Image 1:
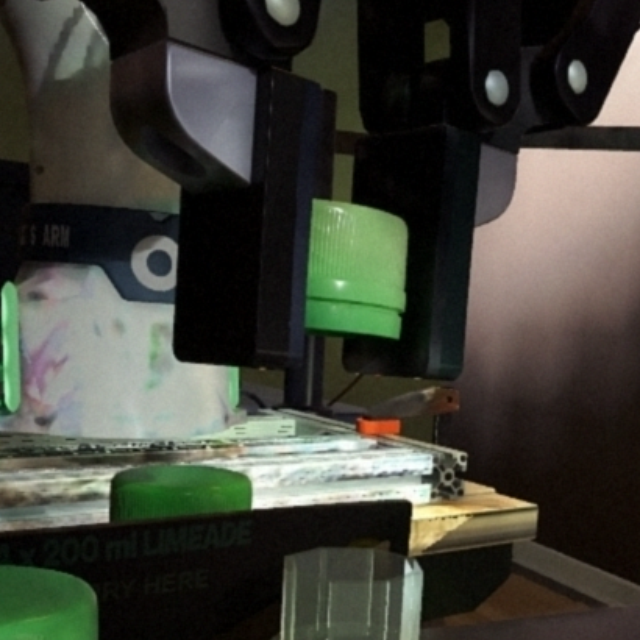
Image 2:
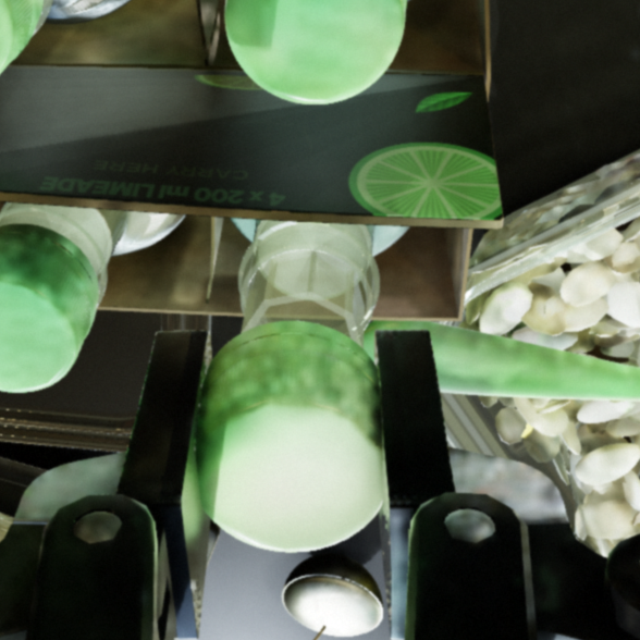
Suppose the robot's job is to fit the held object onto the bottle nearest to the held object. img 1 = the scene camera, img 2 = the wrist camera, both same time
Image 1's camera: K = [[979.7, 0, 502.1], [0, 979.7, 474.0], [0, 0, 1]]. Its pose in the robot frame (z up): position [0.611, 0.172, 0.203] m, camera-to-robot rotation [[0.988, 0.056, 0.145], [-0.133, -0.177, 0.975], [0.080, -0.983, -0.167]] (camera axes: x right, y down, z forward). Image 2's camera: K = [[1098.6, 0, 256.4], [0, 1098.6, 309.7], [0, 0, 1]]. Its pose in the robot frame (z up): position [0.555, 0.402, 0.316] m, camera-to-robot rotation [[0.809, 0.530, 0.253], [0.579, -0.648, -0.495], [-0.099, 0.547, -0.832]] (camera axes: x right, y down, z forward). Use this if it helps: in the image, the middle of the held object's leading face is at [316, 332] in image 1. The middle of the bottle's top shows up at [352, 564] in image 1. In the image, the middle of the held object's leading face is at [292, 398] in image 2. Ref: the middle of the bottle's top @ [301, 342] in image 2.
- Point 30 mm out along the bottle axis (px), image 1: [364, 358]
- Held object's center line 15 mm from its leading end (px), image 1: [322, 231]
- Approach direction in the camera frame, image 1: [-0.08, 0.98, 0.17]
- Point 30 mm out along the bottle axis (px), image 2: [288, 460]
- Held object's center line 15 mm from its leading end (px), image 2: [290, 466]
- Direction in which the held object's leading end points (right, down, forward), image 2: [0.04, -0.50, 0.86]
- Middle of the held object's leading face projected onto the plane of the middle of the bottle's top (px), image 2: [307, 274]
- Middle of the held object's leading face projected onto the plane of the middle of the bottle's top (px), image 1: [306, 543]
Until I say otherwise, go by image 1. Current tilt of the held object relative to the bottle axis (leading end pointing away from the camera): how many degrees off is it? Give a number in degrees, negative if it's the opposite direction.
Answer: -4
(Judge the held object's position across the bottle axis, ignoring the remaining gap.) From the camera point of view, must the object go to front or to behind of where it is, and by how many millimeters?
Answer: To front, 11.4 mm
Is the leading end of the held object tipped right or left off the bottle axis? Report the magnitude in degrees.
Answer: Left, 1 degree
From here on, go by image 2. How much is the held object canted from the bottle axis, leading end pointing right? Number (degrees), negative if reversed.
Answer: -3
